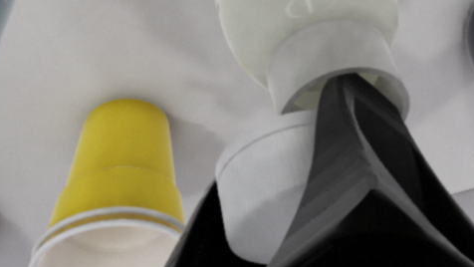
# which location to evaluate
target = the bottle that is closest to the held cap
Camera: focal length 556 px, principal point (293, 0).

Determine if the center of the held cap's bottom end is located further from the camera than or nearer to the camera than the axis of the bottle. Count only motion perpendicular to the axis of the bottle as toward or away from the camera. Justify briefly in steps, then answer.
Leading end at (293, 160), bottle at (345, 117)
Gap along the axis ≈ 2.9 mm
Pushed straight on, it lands at (291, 151)
Its miss has a component of 17.8 px further from the camera
Scale that way ≈ 2.6 px/mm
Offset = 17.8 / 2.6 = 6.8 mm
Answer: Further
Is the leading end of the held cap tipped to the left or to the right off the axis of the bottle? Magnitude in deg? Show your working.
Leading end at (293, 160)
10 mm back along its center line: (303, 196)
If it were straight, that would be at (300, 194)
The difference has a component of 1.5 px to the right
At about 4.24 px/mm, that's 1.5 / 4.24 = 0.4 mm
Its back end leans asin(0.4 / 10) = 2° that way, so its leading end points to the left
Answer: Left, 2°
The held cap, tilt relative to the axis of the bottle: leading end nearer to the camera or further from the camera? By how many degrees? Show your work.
Leading end at (293, 160)
10 mm back along its center line: (303, 196)
If it were straight, that would be at (300, 194)
The difference has a component of 2.6 px further from the camera
At about 2.52 px/mm, that's 2.6 / 2.52 = 1.0 mm
Its back end leans asin(1.0 / 10) = 6° that way, so its leading end points nearer to the camera
Answer: Nearer, 6°
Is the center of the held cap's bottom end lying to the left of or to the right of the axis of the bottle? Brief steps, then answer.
Leading end at (293, 160), bottle at (345, 117)
Gap along the axis ≈ 2.9 mm
Pushed straight on, it lands at (291, 151)
Its miss has a component of 60.7 px to the left
Scale that way ≈ 3.99 px/mm
Offset = 60.7 / 3.99 = 15.2 mm
Answer: Left
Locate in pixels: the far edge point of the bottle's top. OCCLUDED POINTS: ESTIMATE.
(354, 158)
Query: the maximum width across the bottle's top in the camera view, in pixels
136 px
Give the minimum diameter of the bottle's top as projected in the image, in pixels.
90 px
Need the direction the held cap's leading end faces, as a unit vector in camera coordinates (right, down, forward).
[-0.23, -0.64, 0.73]
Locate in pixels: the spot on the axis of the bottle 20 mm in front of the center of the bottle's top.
(368, 185)
